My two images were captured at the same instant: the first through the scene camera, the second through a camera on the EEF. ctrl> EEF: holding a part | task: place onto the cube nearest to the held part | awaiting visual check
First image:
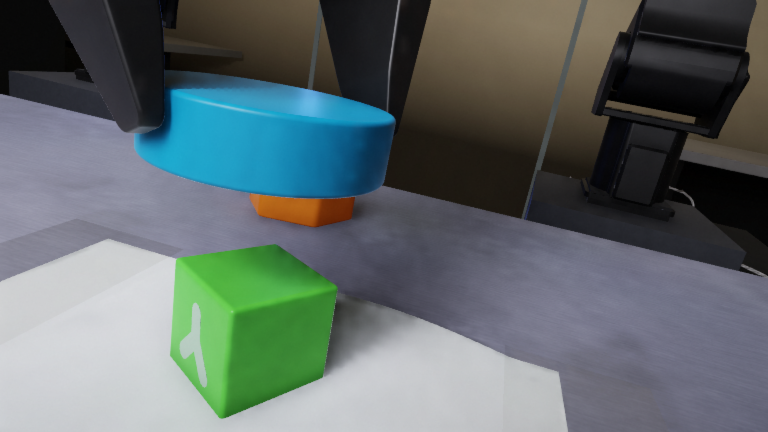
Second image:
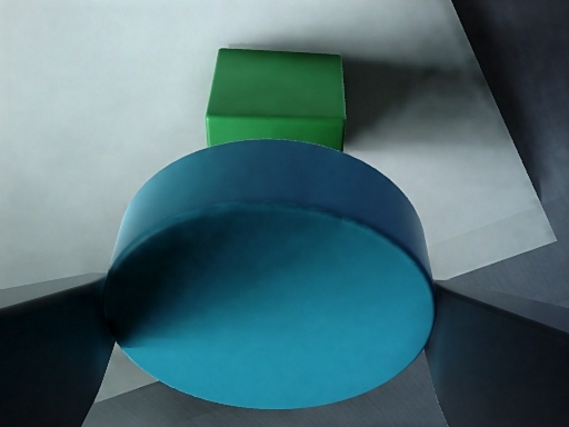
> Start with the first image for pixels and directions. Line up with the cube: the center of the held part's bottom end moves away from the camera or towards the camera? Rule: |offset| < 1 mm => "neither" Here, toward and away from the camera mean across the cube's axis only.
towards

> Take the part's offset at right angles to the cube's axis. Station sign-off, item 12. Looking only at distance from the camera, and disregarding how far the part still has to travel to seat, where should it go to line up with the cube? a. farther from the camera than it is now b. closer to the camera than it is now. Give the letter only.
b

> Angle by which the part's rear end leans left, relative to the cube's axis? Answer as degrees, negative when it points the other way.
-1

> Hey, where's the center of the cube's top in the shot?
(257, 271)

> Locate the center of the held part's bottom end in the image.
(266, 161)

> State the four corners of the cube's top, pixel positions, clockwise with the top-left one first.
(173, 256), (276, 242), (341, 286), (231, 312)

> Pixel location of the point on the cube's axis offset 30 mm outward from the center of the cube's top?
(272, 141)

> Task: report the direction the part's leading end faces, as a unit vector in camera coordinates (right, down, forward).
[-0.19, 0.94, 0.30]

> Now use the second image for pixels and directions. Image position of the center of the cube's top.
(274, 173)

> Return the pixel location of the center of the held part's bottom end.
(272, 257)

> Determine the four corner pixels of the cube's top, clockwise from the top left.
(203, 114), (348, 119), (337, 224), (211, 219)

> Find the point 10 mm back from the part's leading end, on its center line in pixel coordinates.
(270, 303)

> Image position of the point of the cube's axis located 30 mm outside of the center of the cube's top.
(268, 287)

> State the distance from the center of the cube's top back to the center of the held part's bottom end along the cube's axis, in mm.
25.2

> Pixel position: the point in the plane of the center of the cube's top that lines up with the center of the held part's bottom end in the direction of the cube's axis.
(277, 164)

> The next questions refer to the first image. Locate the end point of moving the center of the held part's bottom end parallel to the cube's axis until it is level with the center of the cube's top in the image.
(254, 267)

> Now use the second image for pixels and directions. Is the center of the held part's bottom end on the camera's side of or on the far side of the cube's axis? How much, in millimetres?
2.3 mm to the camera's side

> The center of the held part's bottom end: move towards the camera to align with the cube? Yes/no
no
